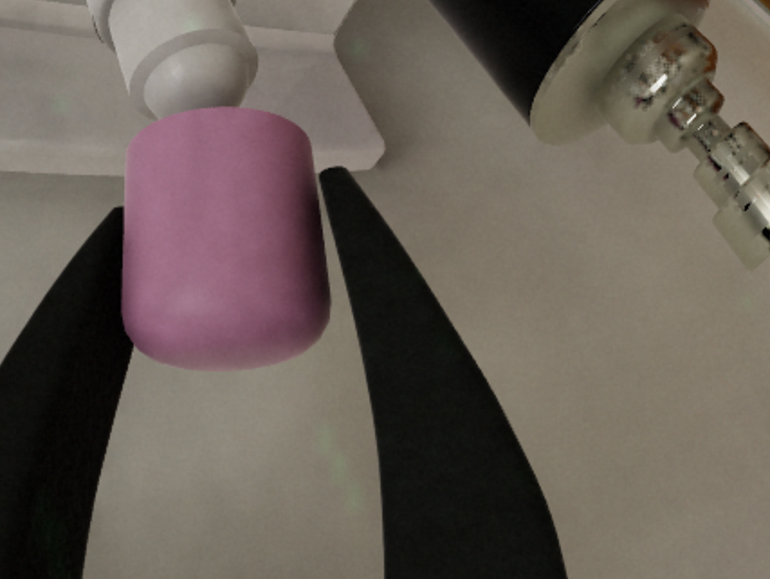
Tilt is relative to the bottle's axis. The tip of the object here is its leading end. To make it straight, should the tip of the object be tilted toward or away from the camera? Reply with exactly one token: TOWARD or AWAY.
AWAY
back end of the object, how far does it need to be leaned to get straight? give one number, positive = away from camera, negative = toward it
-1.6°
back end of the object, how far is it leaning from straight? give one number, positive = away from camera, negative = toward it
+1.6°
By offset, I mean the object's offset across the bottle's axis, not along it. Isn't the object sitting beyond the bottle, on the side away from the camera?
No
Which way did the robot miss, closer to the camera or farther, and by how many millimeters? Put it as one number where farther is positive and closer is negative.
-2.9 mm
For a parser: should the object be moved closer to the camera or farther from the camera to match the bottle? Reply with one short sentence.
It should be moved farther from the camera.
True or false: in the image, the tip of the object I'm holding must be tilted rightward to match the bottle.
False
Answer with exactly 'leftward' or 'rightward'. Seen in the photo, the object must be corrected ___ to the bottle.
rightward
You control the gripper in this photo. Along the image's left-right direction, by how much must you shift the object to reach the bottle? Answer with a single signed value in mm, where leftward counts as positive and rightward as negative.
-1.6 mm
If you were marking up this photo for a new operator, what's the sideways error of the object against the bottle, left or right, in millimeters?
Left, 1.6 mm
